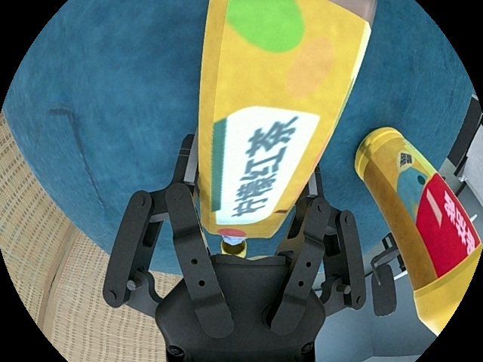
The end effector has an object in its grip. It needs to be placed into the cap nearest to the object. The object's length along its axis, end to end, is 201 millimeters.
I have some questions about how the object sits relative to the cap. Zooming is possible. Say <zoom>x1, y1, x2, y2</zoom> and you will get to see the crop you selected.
<zoom>180, 180, 280, 280</zoom>
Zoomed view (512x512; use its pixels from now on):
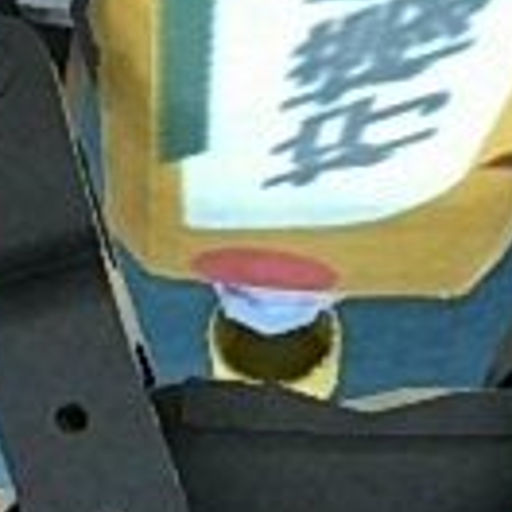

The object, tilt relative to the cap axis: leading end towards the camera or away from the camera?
away

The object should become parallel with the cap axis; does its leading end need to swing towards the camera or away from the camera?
towards

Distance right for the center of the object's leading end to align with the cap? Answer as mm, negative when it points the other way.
-0.3

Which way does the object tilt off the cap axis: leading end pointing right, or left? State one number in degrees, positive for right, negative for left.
-8

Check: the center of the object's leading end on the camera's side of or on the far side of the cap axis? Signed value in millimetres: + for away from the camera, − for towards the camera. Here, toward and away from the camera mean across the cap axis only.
+0.6

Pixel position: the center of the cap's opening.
(273,330)

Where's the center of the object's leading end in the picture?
(271,281)

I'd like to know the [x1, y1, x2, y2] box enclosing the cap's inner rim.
[216, 281, 330, 381]

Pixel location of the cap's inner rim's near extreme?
(277,382)

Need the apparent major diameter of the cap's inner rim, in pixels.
115

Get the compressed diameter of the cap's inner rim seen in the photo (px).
100

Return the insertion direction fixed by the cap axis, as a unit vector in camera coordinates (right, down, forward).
[0.00, 0.73, 0.68]

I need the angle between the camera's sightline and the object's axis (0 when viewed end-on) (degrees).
28

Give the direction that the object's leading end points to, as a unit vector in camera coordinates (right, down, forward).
[-0.15, 0.70, 0.70]

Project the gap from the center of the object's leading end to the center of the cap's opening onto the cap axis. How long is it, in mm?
21.3 mm

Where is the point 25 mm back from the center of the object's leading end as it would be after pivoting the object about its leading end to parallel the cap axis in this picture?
(265,212)

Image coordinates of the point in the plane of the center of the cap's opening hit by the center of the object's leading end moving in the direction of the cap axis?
(274,327)

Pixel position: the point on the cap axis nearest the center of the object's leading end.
(269,283)

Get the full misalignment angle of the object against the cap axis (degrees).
9
